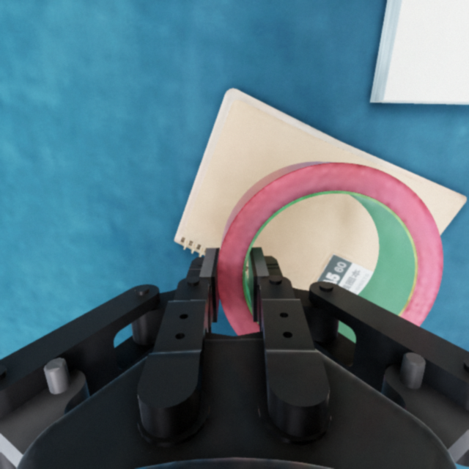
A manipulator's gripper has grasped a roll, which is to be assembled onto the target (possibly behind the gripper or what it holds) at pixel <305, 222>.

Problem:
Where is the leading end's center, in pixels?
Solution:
(310, 254)
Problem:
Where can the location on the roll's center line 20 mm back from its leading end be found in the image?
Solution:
(320, 266)
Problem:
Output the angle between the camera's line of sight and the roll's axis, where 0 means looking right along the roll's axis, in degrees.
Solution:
23
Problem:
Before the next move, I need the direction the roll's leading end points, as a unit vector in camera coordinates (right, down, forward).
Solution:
[0.00, -0.25, 0.97]
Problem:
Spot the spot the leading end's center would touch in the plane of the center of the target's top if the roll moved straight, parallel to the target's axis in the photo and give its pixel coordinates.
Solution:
(303, 206)
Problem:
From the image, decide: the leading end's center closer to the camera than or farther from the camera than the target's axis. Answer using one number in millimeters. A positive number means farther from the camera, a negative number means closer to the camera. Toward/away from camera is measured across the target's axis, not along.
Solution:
-15
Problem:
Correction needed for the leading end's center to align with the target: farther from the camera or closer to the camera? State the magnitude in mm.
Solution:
15 mm farther
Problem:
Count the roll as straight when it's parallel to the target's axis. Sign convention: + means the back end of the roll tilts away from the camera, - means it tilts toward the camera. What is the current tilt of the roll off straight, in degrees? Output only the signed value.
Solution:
-5
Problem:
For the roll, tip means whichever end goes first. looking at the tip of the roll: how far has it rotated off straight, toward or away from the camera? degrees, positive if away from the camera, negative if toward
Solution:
+5°
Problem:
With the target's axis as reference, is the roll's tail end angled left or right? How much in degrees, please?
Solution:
11 degrees right
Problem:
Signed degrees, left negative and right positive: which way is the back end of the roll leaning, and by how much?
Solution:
+11°
